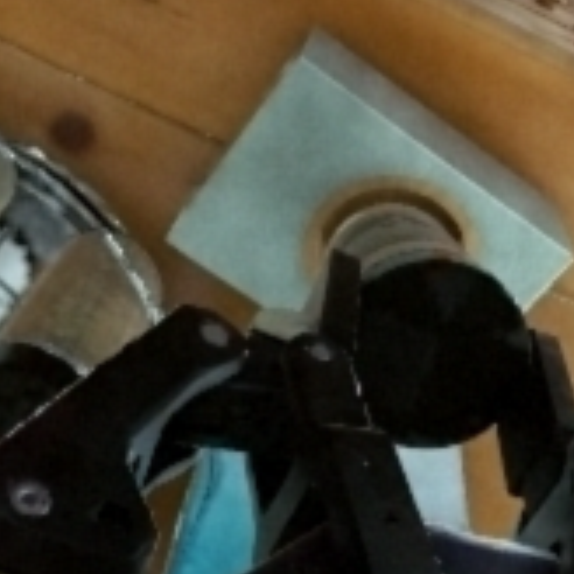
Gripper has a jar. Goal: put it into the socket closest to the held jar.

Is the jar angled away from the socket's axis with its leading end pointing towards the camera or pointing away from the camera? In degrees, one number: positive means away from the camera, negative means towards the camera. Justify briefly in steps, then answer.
Leading end at x=389, y=269
50 mm back along its center line: x=409, y=310
If it were straight, that would be at x=387, y=360
The difference has a component of 44.8 px towards the camera
At about 3.11 px/mm, that's 44.8 / 3.11 = 14.4 mm
Its back end leans asin(14.4 / 50) = 17° that way, so its leading end points away from the camera
=> 17
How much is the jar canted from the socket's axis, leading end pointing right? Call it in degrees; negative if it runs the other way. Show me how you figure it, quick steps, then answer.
Leading end at x=389, y=269
50 mm back along its center line: x=409, y=310
If it were straight, that would be at x=387, y=360
The difference has a component of 20.7 px right
At about 3.79 px/mm, that's 20.7 / 3.79 = 5.5 mm
Its back end leans asin(5.5 / 50) = 6° that way, so its leading end points left
=> -6
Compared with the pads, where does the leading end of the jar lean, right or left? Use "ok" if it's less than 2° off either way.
ok
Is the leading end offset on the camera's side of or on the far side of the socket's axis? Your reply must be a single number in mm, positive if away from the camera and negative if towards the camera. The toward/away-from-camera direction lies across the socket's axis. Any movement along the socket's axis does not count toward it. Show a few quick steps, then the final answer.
Leading end at x=389, y=269, socket at x=390, y=257
Gap along the axis ≈ 7.1 mm
Pushed straight in, it lands at x=390, y=258
Its miss has a component of 1.4 px away from the camera
Scale that way ≈ 2.67 px/mm
Offset = 1.4 / 2.67 = 0.5 mm
=> 0.5
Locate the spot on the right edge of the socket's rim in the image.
x=465, y=259
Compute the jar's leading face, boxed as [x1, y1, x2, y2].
[323, 204, 454, 331]
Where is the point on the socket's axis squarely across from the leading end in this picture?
x=390, y=267
